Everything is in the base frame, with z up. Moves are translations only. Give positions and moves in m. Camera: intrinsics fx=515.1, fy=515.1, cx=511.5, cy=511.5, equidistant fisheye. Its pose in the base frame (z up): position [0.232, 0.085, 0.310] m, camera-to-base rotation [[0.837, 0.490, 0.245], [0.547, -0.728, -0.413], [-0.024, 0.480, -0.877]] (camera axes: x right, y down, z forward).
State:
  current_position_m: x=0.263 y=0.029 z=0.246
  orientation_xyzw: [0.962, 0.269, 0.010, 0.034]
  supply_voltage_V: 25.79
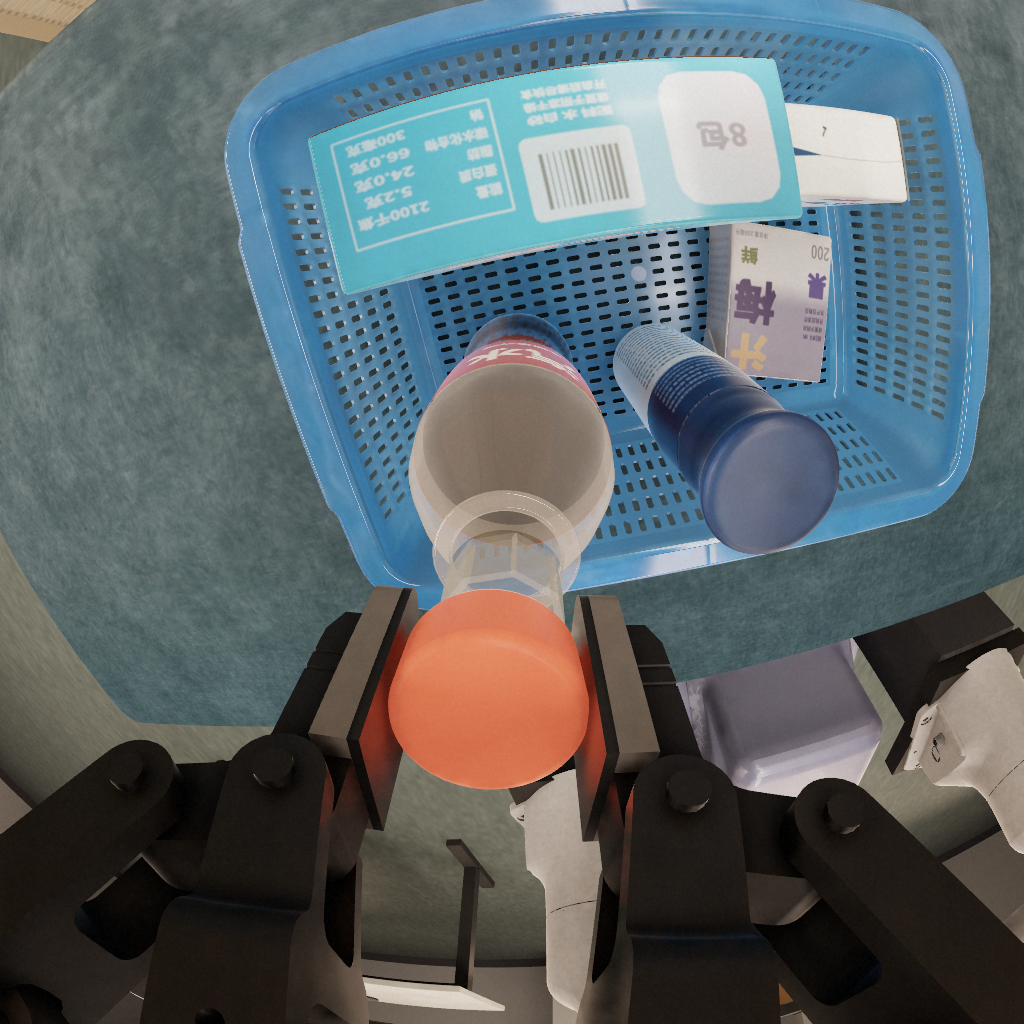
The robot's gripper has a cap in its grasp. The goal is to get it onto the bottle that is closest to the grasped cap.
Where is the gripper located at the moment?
x=0.263 y=0.029 z=0.246
